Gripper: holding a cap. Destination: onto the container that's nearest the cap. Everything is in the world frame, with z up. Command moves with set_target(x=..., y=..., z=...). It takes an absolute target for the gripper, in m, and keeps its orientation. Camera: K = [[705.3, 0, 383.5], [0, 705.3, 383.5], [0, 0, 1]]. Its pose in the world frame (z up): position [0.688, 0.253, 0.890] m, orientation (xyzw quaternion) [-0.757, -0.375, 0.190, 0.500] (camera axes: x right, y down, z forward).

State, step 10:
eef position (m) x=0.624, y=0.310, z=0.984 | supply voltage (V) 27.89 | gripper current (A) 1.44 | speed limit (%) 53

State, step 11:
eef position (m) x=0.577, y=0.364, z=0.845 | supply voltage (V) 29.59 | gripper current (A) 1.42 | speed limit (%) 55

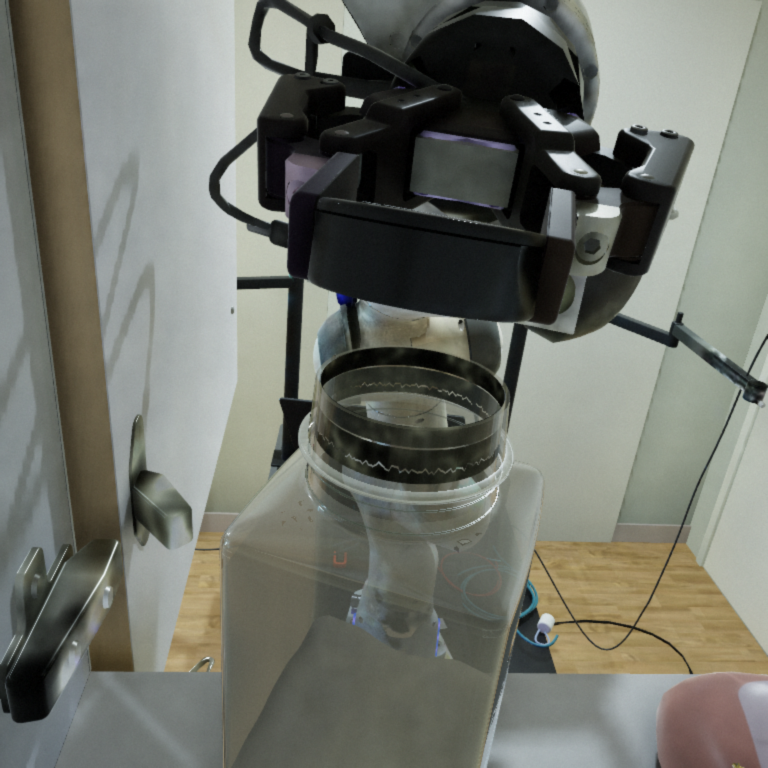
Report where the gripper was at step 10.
x=0.624, y=0.310, z=0.984
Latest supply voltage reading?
29.59 V
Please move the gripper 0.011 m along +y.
set_target(x=0.577, y=0.375, z=0.845)
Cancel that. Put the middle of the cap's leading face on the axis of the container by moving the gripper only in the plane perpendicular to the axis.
set_target(x=0.580, y=0.362, z=0.845)
